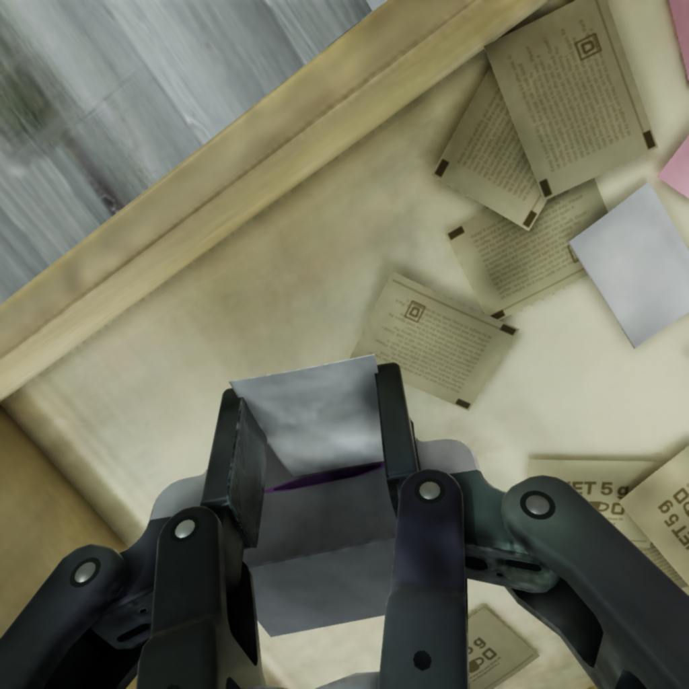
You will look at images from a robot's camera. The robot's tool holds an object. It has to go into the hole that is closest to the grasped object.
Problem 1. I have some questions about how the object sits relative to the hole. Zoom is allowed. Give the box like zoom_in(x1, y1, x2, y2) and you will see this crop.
zoom_in(220, 300, 520, 600)
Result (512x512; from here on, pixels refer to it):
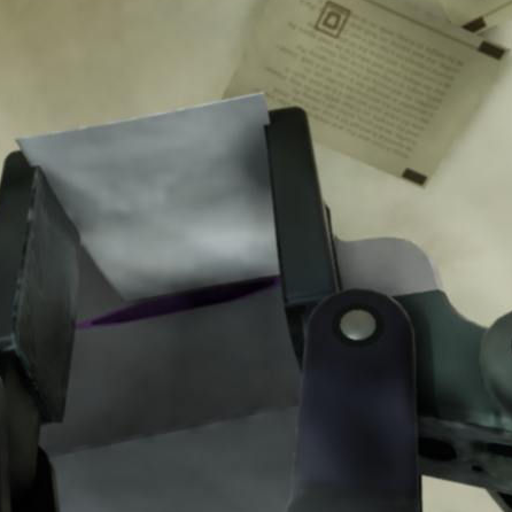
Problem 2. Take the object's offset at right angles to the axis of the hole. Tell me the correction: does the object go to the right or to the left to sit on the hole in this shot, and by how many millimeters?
To the left, 7 millimeters
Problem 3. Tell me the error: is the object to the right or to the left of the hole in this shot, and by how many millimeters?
To the right, 7 millimeters
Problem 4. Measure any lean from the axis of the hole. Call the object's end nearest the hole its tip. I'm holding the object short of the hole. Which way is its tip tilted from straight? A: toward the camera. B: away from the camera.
B
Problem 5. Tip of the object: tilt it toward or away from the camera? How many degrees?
Toward, 14°
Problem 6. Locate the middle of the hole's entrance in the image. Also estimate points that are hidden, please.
[182, 302]
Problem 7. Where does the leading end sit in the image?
[214, 285]
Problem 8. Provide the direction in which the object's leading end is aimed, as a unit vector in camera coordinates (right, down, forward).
[0.21, 0.62, 0.76]
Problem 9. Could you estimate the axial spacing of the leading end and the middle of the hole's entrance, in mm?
1 mm
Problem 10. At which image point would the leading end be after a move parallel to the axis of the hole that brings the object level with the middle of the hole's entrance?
[216, 289]
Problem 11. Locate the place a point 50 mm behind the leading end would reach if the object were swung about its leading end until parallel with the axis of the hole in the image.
[140, 97]
